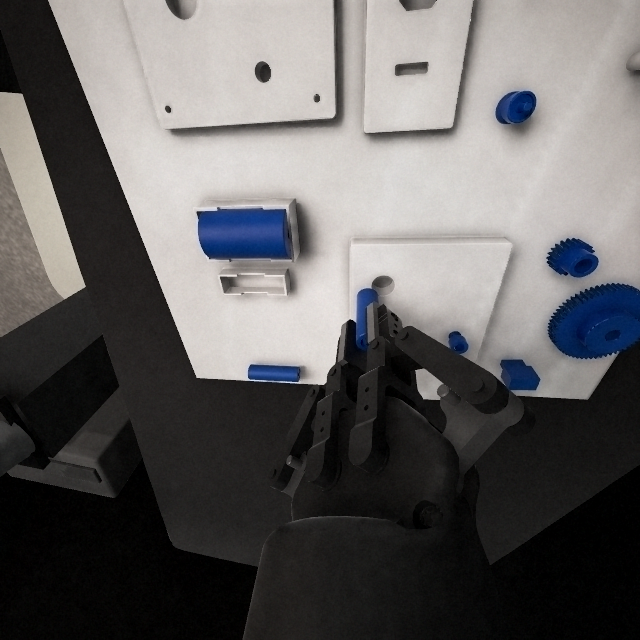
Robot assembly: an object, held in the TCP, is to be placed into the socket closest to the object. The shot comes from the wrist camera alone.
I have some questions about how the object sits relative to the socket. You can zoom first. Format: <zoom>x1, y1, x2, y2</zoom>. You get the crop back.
<zoom>330, 240, 430, 340</zoom>
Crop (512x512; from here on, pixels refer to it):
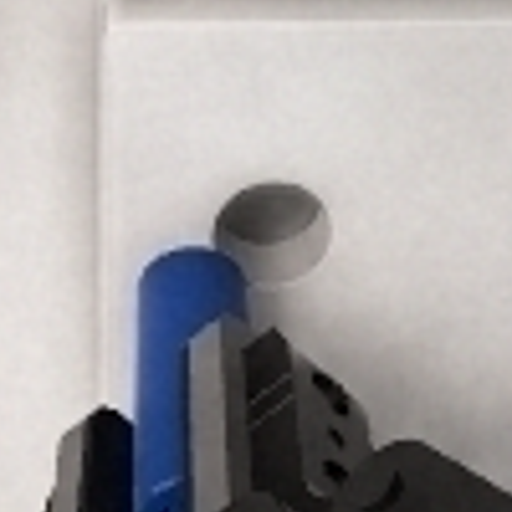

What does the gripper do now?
Swing the object's rear end 7 degrees nearer to the camera, pivoting on its leading end. Shift the object 11.9 mm to the right and 6.5 mm nearer to the camera. Then slide it straight in.

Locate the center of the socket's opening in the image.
(272, 236)

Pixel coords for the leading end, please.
(191, 290)

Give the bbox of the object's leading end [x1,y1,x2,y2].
[136, 244, 248, 334]

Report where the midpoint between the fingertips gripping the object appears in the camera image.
(195, 447)

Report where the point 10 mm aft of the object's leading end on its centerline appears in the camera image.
(193, 332)

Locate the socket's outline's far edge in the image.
(274, 287)

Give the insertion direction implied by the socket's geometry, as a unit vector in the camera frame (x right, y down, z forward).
[0.12, -0.56, 0.82]

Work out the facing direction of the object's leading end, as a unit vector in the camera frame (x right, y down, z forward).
[0.10, -0.65, 0.75]

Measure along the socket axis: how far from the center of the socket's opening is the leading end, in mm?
2.8 mm

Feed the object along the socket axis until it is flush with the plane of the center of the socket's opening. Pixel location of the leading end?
(191, 281)
